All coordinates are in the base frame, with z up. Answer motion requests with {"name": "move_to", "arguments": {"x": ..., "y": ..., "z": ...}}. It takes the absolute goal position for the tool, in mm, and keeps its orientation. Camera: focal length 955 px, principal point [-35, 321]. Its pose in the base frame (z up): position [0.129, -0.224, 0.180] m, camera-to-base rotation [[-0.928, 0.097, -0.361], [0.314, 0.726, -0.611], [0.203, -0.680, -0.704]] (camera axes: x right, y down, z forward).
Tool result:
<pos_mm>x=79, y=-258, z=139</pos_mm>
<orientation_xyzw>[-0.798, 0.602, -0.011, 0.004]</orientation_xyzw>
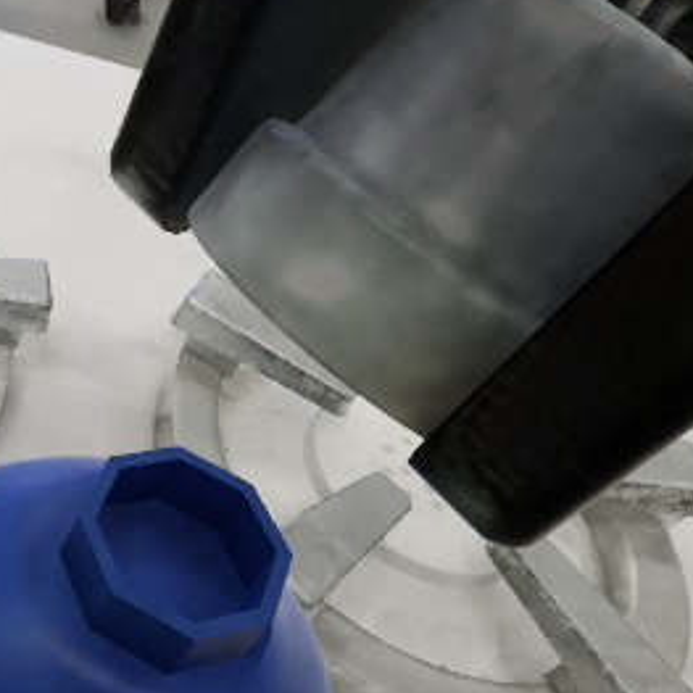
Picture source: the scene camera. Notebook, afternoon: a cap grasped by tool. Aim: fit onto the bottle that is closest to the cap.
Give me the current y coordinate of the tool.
-258 mm

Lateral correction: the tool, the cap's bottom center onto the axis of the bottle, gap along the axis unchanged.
{"name": "move_to", "arguments": {"x": 79, "y": -258, "z": 139}}
